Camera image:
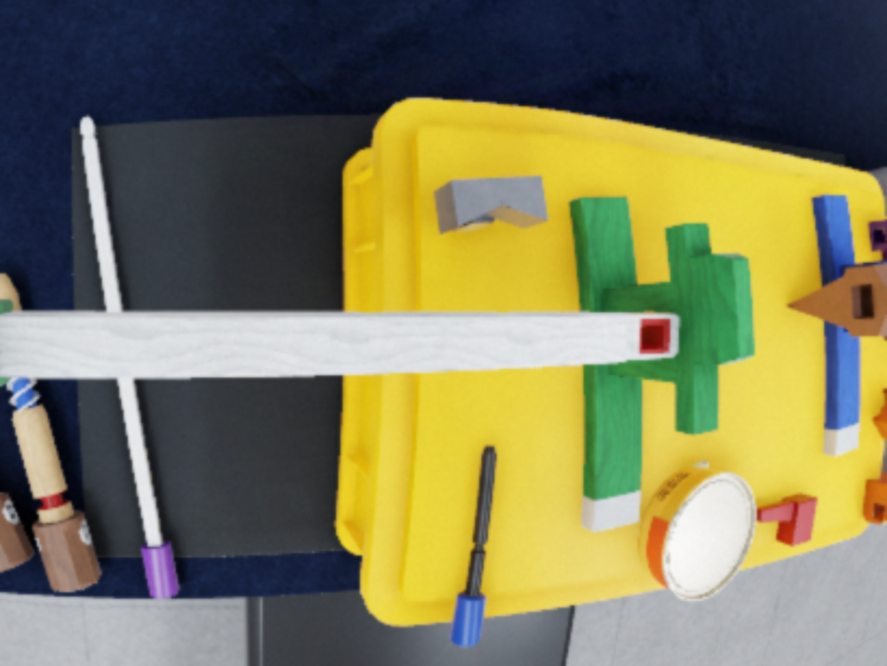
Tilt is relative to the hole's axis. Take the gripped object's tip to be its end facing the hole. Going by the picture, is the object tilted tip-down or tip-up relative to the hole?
tip-down
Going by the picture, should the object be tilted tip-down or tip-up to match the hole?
tip-up
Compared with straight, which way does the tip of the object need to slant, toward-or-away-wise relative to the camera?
Toward the camera
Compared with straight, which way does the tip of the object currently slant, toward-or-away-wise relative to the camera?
Away from the camera
